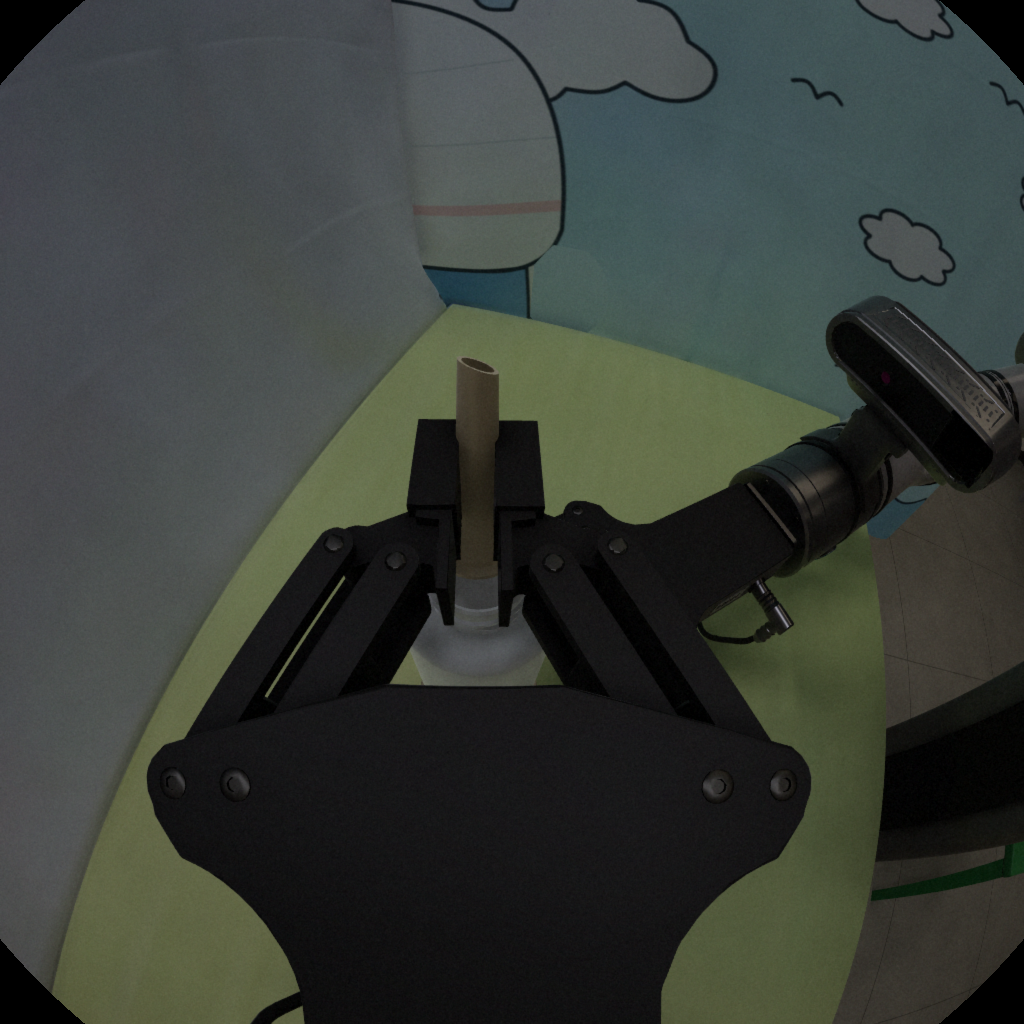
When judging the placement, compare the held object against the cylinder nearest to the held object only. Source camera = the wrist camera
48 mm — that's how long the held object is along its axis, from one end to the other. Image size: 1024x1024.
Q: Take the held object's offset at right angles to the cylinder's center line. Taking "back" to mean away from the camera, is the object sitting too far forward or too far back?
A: too far back
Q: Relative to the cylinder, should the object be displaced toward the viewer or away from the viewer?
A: Toward the viewer
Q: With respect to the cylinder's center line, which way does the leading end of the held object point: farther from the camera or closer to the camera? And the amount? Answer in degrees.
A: 2.3 deg closer
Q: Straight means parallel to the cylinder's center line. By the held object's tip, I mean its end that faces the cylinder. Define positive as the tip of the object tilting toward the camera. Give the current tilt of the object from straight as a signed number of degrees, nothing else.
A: 2.3
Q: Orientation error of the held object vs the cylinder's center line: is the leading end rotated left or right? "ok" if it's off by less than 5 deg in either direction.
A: ok
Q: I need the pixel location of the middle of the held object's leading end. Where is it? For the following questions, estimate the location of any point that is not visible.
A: (477, 539)
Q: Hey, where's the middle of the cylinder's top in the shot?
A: (478, 566)
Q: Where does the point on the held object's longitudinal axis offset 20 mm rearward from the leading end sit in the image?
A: (477, 479)
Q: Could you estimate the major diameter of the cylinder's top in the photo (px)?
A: 105
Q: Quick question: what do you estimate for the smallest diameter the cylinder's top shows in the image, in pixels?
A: 91
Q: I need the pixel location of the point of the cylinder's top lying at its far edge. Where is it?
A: (478, 523)
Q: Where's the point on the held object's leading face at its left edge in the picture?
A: (430, 538)
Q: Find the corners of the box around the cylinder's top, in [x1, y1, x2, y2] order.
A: [426, 523, 530, 614]
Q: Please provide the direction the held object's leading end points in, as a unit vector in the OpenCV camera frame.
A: [-0.06, 0.63, 0.78]
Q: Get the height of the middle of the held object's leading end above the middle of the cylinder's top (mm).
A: 1.2
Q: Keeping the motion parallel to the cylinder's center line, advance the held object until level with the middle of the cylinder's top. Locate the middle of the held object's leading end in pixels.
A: (477, 541)
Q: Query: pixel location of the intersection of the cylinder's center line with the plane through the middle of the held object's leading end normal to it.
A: (478, 563)
